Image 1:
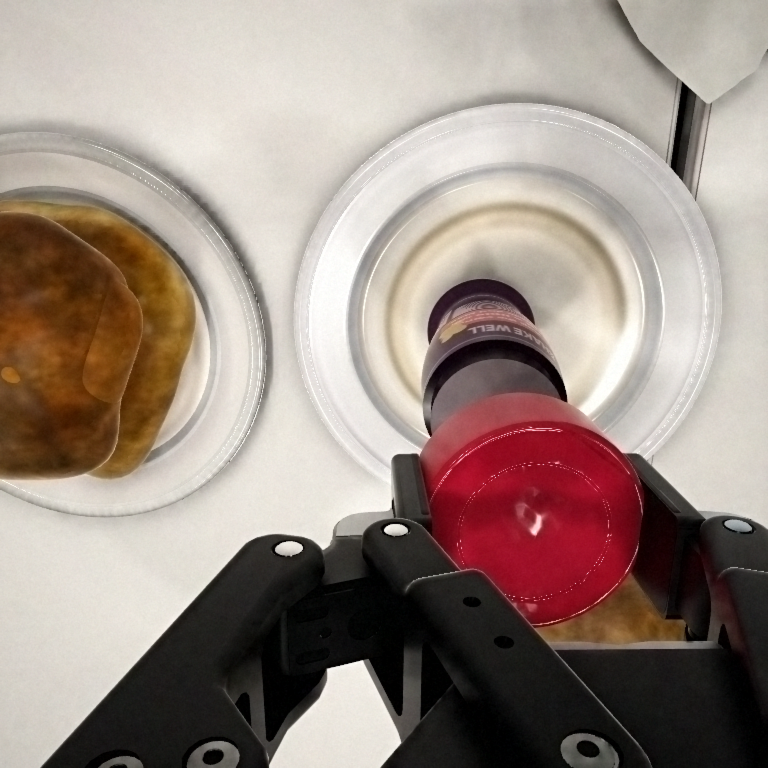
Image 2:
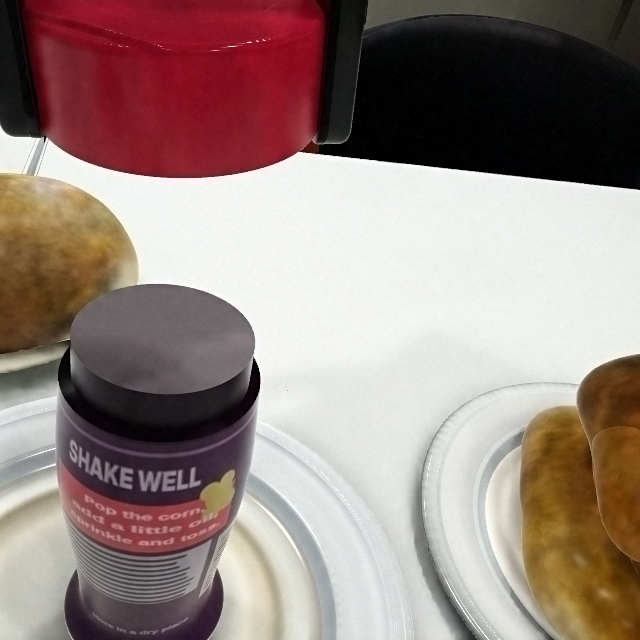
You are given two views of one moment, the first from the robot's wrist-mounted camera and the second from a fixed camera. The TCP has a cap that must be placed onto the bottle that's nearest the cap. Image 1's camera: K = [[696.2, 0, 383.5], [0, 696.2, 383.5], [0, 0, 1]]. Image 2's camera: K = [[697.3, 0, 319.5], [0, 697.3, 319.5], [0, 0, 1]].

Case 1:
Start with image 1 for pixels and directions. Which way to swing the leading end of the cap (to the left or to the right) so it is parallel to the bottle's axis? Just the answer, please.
right
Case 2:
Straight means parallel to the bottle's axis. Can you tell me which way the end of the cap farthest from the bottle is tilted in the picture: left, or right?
Right
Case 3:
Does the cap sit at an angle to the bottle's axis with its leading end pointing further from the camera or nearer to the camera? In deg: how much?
1° further
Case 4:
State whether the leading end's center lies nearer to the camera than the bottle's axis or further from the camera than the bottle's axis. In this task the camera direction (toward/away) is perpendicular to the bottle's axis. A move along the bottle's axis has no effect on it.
nearer
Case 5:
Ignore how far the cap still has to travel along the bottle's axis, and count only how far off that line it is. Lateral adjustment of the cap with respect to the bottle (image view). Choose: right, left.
Left
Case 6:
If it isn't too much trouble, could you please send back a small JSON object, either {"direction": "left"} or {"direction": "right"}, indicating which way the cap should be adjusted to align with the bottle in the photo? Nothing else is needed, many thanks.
{"direction": "left"}
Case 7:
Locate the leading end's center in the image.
(513,489)
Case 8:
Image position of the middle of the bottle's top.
(496,422)
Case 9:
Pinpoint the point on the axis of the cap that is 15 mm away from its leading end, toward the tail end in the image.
(528,519)
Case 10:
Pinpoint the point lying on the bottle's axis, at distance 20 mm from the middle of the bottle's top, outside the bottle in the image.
(501,449)
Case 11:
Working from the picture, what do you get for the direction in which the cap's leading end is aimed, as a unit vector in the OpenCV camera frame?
[-0.03, -0.30, 0.95]
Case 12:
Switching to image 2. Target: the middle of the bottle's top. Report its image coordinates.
(165,333)
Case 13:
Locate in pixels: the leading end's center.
(183,114)
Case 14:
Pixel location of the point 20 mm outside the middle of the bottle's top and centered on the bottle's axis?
(170,259)
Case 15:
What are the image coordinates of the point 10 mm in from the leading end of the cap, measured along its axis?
(181,59)
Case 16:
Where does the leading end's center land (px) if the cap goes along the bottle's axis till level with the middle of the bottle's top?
(166,348)
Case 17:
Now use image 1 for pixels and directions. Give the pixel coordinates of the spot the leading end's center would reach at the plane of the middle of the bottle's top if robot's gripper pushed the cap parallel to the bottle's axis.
(497,405)
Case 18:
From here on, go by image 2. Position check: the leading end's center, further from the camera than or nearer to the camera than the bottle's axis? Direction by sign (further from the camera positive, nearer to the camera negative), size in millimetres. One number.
-6
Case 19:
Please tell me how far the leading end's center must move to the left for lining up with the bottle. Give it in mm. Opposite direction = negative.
0
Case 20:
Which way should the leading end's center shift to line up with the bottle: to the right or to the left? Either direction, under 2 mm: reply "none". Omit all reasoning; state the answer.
none
